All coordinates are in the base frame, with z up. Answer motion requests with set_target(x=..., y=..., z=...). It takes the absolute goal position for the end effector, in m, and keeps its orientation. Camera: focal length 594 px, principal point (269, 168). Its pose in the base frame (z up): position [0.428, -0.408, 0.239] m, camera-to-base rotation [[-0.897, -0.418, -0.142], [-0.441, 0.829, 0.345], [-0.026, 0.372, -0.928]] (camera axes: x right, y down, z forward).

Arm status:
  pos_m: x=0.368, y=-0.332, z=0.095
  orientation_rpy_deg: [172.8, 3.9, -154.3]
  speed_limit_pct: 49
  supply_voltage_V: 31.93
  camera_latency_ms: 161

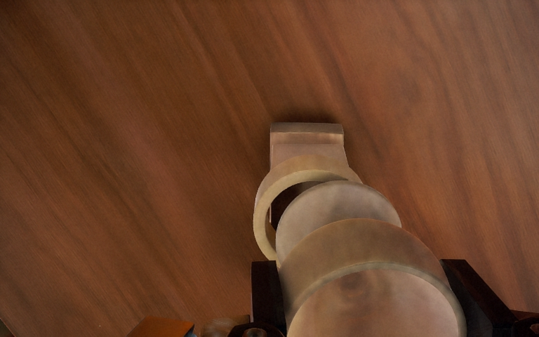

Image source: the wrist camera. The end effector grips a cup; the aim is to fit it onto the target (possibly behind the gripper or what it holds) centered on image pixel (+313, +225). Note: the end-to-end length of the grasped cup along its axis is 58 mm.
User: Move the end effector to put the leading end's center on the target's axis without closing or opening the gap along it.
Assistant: set_target(x=0.376, y=-0.330, z=0.095)
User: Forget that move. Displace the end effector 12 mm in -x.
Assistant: set_target(x=0.356, y=-0.332, z=0.095)
